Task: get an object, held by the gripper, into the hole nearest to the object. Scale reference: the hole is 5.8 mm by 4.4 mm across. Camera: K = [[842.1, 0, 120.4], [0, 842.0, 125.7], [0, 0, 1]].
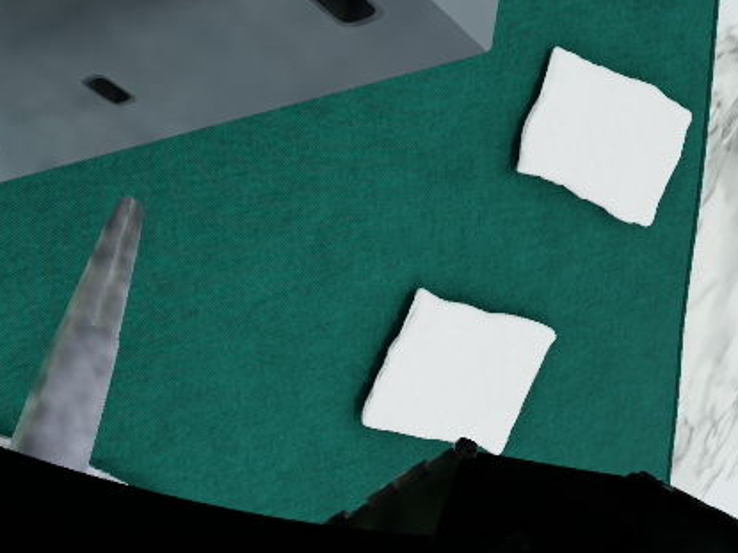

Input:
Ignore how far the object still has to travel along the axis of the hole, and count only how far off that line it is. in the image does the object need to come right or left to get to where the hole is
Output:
left
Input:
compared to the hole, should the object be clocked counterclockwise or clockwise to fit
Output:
clockwise
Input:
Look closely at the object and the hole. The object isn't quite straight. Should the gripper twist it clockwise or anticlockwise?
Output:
clockwise
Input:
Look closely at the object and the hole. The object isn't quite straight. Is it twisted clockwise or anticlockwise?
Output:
anticlockwise
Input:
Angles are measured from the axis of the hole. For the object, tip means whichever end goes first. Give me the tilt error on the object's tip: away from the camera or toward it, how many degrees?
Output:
Away from the camera, 21°
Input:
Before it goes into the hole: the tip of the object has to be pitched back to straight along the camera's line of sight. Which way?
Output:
Toward the lens
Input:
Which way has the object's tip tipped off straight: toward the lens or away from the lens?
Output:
Away from the lens, by 21°.
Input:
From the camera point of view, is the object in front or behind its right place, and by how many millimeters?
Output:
In front, 5.5 mm
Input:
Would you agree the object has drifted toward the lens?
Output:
Yes
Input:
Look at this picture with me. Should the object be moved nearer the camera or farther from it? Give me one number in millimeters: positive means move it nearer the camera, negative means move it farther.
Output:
-5.5 mm
